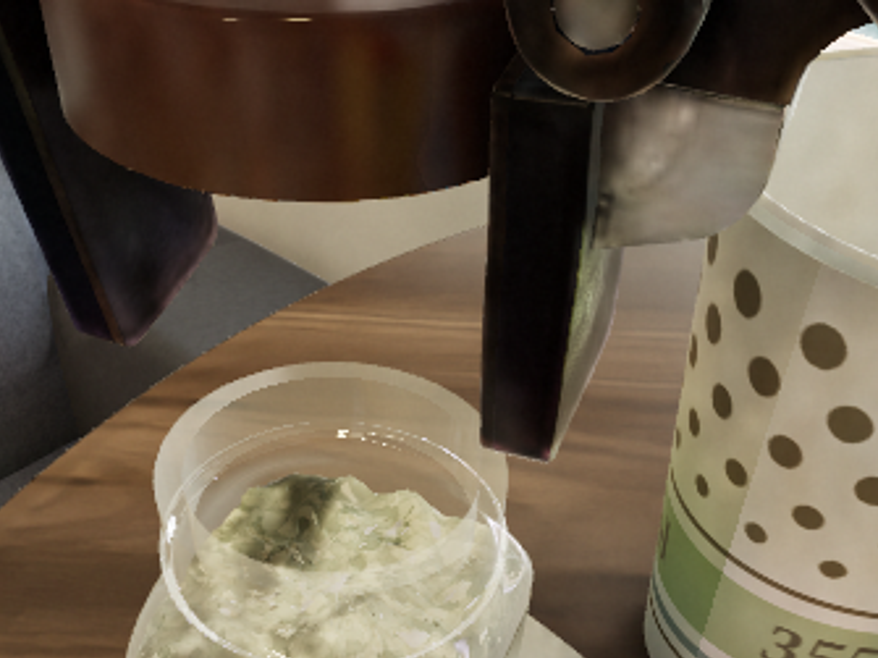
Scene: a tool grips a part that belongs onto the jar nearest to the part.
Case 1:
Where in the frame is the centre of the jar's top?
(331, 464)

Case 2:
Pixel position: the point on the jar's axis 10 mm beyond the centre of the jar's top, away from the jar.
(328, 387)

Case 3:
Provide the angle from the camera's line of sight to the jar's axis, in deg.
50°

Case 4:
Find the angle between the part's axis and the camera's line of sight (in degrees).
70°

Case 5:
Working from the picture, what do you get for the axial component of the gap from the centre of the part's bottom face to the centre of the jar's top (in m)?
0.0336 m

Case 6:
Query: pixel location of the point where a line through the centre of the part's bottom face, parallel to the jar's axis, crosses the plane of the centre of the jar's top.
(331, 398)

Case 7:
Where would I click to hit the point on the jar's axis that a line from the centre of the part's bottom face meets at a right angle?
(320, 142)

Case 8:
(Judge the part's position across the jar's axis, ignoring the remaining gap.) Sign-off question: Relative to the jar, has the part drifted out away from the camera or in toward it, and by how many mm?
Out away from the camera, 11.7 mm

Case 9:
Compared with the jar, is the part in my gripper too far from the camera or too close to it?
It's too far from the camera.
